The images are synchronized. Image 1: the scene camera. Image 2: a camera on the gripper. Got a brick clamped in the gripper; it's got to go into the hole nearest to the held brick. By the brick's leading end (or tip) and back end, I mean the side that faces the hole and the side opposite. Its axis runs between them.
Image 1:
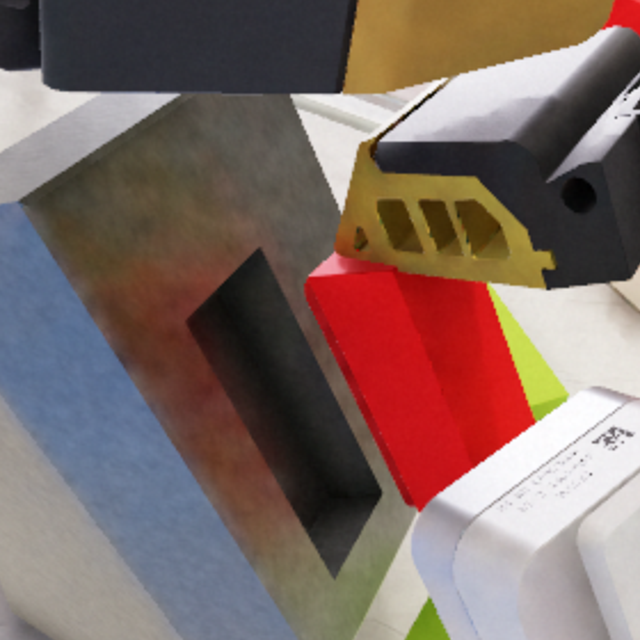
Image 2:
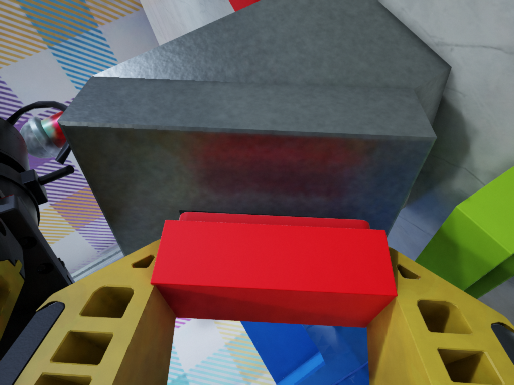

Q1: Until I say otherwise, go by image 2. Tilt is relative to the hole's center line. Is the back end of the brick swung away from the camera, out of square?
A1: Yes

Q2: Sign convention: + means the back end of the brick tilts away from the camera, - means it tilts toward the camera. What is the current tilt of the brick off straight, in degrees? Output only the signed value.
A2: +7

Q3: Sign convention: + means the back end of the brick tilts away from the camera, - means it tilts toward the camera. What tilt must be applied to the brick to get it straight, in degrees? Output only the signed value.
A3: -7

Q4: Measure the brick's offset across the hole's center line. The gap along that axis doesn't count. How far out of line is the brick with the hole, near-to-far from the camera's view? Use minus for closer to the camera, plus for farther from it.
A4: -20 mm

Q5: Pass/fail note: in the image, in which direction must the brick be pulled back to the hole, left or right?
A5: Left

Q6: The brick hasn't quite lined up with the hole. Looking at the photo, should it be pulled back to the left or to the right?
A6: It should be pulled back to the left.
